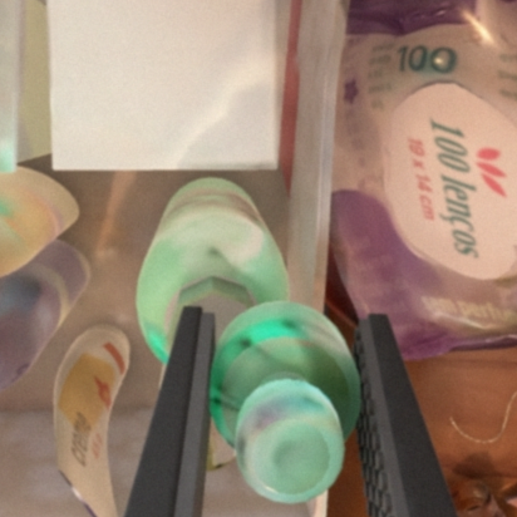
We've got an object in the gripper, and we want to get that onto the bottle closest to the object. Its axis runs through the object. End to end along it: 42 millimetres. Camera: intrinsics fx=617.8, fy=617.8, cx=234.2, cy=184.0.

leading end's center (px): [281, 368]
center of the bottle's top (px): [215, 336]
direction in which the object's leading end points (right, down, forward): [0.04, -0.07, 1.00]
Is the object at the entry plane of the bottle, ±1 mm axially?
no
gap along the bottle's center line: 28.8 mm
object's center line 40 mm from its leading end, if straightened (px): [308, 461]
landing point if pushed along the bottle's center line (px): [269, 327]
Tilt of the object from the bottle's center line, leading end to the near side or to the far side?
far side
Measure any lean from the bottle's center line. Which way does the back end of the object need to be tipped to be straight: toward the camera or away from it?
The back end needs to be tipped away from the camera.
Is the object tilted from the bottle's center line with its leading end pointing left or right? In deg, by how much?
right, 4.3 degrees
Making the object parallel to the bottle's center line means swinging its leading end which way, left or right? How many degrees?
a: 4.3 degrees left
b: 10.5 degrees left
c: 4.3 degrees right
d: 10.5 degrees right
a
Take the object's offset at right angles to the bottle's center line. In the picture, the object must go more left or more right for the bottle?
More left
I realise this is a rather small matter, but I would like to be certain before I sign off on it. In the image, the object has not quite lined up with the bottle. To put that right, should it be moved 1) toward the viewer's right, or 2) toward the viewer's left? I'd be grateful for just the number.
2
